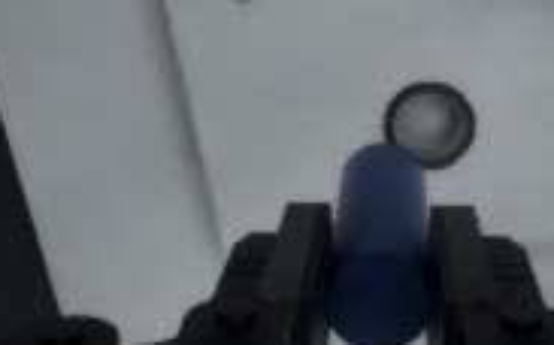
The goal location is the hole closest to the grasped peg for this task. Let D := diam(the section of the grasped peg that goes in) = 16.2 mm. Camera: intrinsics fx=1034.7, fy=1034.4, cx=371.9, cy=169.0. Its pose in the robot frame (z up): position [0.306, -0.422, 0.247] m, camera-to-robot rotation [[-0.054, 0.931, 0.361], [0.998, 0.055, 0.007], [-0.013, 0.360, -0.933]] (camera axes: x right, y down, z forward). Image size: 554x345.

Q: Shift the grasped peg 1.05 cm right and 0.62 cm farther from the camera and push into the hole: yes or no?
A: Yes. It's already straight, so go ahead.
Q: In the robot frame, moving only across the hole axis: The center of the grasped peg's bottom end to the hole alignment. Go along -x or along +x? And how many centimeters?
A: 0.49 cm +x
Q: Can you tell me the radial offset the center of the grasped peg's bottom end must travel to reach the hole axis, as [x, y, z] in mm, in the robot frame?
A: [4.9, 11.2, 0.0]
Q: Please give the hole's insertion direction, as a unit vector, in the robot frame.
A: [0.00, 0.00, -1.00]
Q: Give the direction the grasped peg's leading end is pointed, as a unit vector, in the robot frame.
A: [0.02, 0.01, -1.00]
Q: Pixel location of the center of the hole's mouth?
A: (430, 126)
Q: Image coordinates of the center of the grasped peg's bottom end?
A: (383, 182)
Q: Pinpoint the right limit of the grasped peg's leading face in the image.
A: (425, 180)
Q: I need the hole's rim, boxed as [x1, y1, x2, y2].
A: [393, 92, 465, 161]
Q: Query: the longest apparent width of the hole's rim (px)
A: 73
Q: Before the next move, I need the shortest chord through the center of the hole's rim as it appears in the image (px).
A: 68
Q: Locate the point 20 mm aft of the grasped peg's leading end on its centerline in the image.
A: (381, 223)
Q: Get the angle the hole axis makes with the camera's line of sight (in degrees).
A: 19
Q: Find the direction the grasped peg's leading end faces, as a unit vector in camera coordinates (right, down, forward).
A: [0.03, -0.34, 0.94]
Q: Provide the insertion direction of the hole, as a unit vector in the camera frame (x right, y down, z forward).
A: [0.01, -0.36, 0.93]
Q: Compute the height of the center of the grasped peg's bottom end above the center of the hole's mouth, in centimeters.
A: 4.88
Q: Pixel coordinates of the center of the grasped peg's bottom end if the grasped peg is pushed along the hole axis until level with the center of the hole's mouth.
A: (383, 104)
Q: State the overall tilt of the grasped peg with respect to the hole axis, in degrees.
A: 2
